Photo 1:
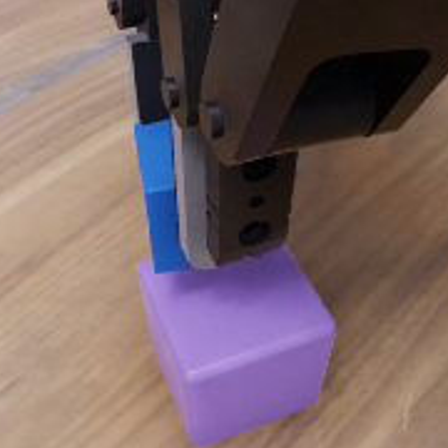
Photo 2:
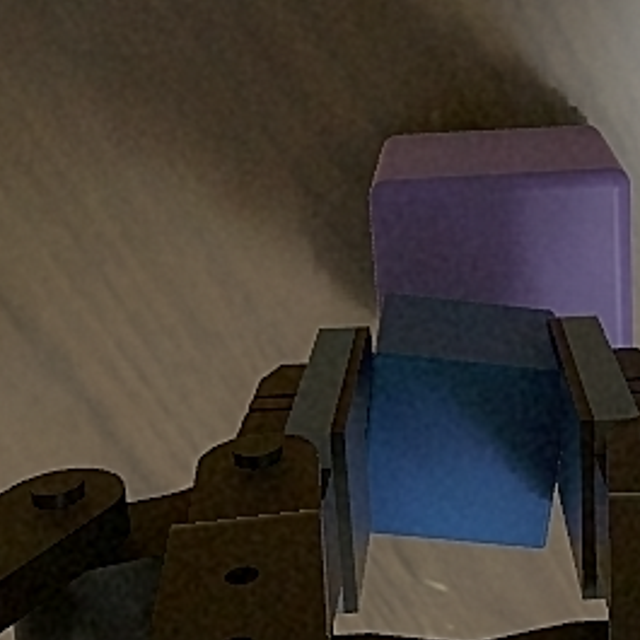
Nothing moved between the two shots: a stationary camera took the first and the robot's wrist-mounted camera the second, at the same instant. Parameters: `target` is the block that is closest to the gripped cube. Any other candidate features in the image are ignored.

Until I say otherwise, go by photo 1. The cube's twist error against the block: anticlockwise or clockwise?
The twist error is clockwise.

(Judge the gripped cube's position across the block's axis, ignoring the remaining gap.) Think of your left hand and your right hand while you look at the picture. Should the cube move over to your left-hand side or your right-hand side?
It should move over to the right-hand side.

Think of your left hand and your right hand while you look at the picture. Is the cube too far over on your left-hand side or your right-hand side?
It's too far over on the left-hand side.

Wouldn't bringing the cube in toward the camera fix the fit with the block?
Yes

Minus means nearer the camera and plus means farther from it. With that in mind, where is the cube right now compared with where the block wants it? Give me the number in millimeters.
+5.5 mm
